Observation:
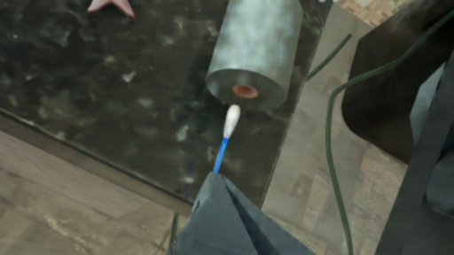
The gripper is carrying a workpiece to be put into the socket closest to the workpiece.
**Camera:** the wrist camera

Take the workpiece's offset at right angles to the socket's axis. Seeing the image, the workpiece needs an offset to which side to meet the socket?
The right
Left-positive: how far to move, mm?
-2.5 mm
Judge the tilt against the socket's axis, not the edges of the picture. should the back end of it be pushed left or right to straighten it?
right
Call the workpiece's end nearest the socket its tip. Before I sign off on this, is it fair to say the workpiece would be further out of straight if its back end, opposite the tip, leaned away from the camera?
Yes
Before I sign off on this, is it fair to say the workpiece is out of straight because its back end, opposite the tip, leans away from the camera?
Yes
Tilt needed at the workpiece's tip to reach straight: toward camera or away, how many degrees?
Away, 9°
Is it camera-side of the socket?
No.
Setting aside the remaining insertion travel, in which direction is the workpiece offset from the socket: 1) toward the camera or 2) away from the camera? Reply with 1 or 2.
2
